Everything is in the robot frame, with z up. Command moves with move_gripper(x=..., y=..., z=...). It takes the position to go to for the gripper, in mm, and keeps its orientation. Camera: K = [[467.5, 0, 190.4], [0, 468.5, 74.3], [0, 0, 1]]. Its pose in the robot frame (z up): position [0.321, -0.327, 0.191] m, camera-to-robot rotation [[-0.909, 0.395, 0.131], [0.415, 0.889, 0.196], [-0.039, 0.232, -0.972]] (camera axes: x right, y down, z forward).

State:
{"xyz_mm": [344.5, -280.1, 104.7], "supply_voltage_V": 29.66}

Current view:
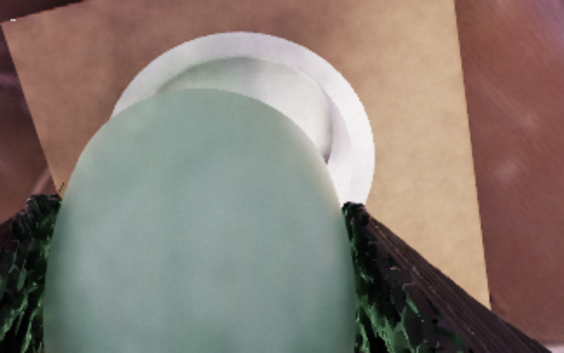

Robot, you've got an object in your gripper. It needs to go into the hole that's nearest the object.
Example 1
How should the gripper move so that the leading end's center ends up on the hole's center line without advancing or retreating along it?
move_gripper(x=335.8, y=-275.1, z=104.7)
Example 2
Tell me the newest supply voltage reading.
29.66 V
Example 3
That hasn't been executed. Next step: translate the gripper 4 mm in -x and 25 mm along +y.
move_gripper(x=340.5, y=-255.1, z=104.7)
